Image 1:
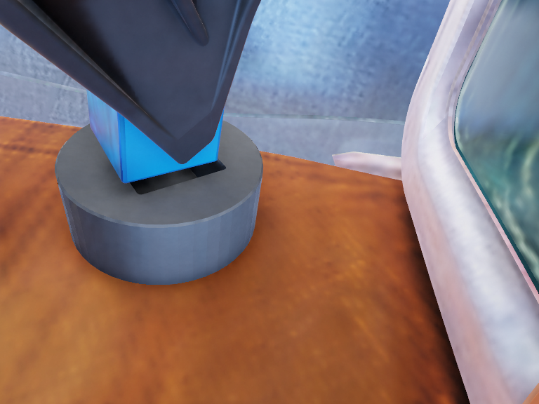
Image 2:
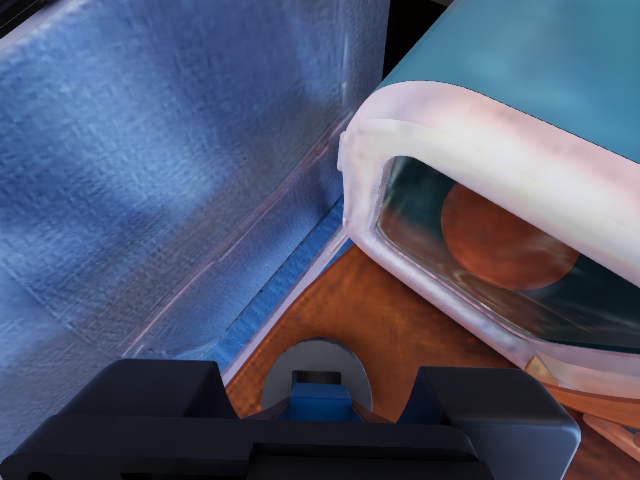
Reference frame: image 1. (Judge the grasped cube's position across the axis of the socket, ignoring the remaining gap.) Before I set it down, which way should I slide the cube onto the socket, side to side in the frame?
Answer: Right
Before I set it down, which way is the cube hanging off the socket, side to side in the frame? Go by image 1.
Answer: Left
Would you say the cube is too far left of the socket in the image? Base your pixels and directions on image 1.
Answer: Yes
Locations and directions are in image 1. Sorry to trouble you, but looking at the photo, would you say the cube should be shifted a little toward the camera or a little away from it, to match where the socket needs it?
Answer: away
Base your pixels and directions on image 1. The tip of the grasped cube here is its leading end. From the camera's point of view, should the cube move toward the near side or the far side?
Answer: Toward the far side.
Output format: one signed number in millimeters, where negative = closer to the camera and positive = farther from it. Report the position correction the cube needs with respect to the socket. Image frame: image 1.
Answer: 4.5
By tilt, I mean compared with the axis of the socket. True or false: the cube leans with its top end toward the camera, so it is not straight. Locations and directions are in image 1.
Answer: True
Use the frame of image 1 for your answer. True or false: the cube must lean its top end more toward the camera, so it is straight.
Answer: False
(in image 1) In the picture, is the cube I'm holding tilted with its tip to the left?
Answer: Yes
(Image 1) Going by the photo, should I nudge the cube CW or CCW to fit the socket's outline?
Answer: Nudge it 2° CCW.
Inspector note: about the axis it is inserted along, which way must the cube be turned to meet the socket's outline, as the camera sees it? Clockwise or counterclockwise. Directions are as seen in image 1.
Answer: counterclockwise
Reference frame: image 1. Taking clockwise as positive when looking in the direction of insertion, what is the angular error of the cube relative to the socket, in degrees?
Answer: 2°
